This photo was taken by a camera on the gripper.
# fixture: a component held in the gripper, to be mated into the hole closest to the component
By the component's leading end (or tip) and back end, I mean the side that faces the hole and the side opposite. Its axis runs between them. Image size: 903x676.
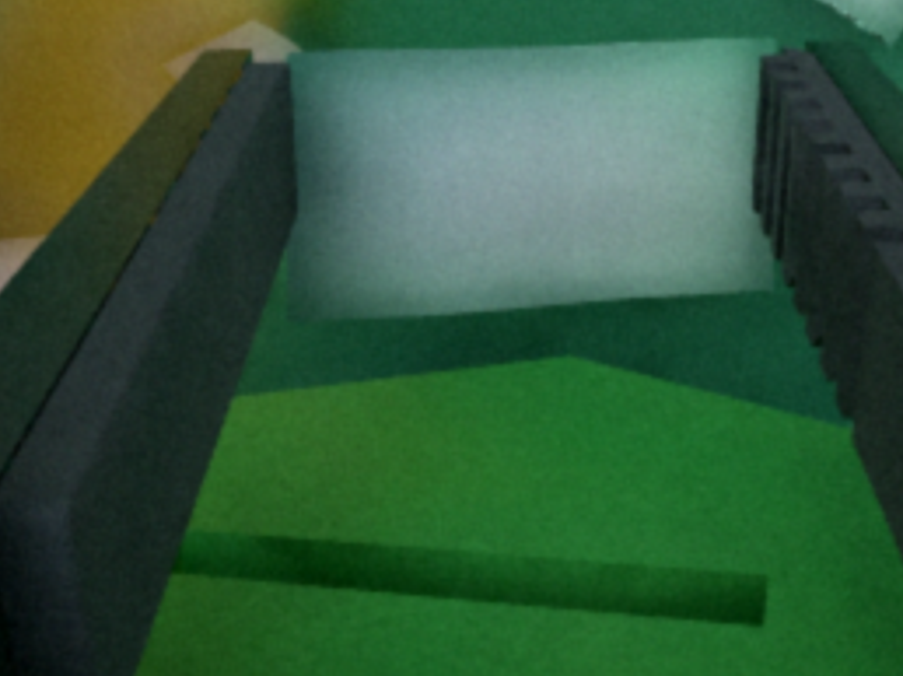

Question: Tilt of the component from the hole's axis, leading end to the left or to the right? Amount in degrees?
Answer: 0°

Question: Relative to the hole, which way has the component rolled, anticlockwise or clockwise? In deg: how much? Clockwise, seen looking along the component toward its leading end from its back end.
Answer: Anticlockwise, 14°

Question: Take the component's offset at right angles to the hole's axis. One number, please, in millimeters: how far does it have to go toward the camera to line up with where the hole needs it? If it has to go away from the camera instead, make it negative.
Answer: +20.3 mm

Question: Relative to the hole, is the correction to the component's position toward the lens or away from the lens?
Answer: Toward the lens

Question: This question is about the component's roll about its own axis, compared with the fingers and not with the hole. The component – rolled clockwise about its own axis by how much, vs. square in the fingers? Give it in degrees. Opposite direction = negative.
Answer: -2

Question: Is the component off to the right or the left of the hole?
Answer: It's off to the right.

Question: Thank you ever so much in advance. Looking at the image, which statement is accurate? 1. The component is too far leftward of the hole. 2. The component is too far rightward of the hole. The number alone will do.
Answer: 2

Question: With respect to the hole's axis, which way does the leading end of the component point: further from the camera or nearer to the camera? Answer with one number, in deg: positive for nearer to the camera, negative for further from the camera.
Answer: 1

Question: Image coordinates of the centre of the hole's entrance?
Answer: (447, 573)

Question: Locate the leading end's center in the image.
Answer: (531, 308)

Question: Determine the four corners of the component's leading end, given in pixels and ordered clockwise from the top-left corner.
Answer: (293, 312), (764, 294), (772, 304), (287, 322)

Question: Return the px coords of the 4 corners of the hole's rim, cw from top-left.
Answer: (134, 570), (180, 527), (767, 575), (764, 627)

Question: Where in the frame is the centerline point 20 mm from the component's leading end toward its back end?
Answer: (523, 53)

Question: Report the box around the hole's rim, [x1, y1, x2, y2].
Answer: [134, 527, 767, 627]

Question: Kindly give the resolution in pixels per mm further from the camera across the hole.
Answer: 7.4

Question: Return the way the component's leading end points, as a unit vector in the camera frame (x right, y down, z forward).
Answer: [0.03, 0.98, 0.20]

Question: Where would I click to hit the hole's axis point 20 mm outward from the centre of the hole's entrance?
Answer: (436, 278)

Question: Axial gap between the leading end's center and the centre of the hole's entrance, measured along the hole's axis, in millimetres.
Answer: 11.9 mm

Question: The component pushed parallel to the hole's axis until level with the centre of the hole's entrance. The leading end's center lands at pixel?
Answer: (534, 449)

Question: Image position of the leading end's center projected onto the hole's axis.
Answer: (440, 401)

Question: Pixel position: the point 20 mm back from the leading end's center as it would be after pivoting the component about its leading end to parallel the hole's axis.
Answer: (526, 53)
